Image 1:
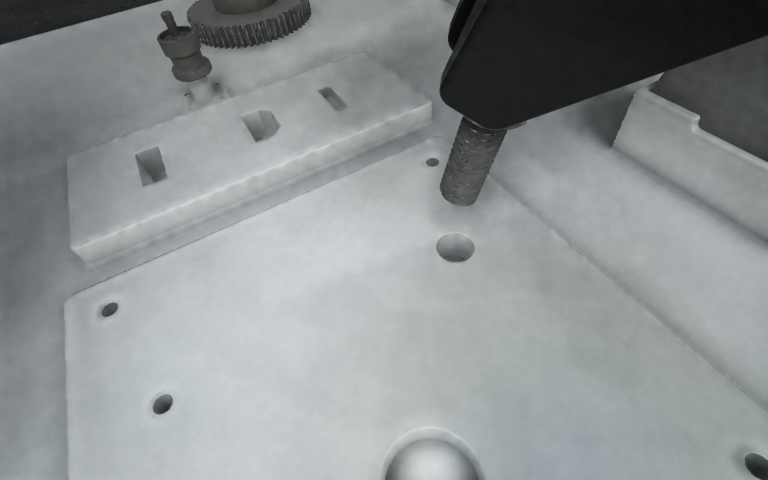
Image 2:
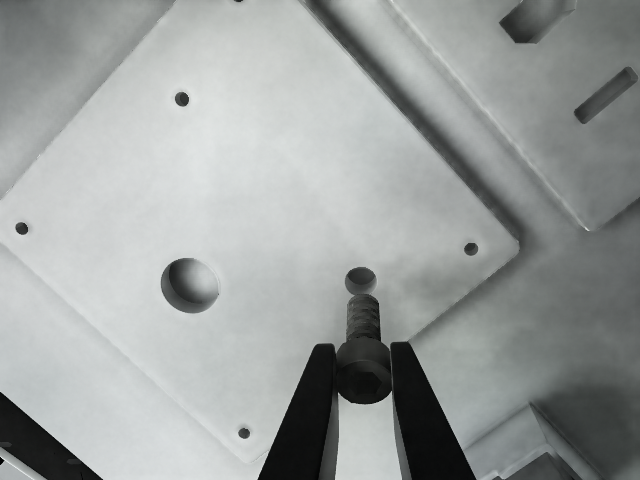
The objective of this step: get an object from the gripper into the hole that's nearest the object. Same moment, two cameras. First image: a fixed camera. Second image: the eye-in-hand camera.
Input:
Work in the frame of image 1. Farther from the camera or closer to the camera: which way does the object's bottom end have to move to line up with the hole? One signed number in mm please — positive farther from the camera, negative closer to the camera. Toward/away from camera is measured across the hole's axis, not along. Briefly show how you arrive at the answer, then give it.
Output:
Image 1: leading end at (458, 192), hole at (455, 246)
Image 2: leading end at (363, 305), hole at (361, 281)
Let g be the gap along the axis, d the offset away from image 1's camera, and s the offset to the right in image 1
s ≈ -0.3 mm
In image 1 it looks 11.3 mm out along the axis: 0.62 g + 0.78 d = 11.3
In image 2 it looks 0.6 mm across the axis (right is positive): 1.0 d + 0.07 s = 0.6
Solving: g = 17.4 mm, d = 0.6 mm
So: -0.6

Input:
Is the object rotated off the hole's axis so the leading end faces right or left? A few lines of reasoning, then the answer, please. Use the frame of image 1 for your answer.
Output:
Leading end at (458, 192)
10 mm back along its center line: (472, 154)
If it were straight, that would be at (461, 153)
The difference has a component of 11.6 px right
At about 5.42 px/mm, that's 11.6 / 5.42 = 2.1 mm
Its rear end leans asin(2.1 / 10) = 12° that way, so its leading end points left
So: Left
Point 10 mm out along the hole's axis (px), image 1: (457, 218)
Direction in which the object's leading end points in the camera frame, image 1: [-0.12, 0.60, 0.79]
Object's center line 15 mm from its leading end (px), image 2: (363, 343)
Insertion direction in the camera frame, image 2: [0.07, -0.29, 0.95]
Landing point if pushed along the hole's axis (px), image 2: (363, 280)
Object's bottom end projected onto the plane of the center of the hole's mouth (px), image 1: (454, 244)

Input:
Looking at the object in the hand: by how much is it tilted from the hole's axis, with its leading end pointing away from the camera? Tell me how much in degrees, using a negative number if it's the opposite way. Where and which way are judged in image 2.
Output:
-12
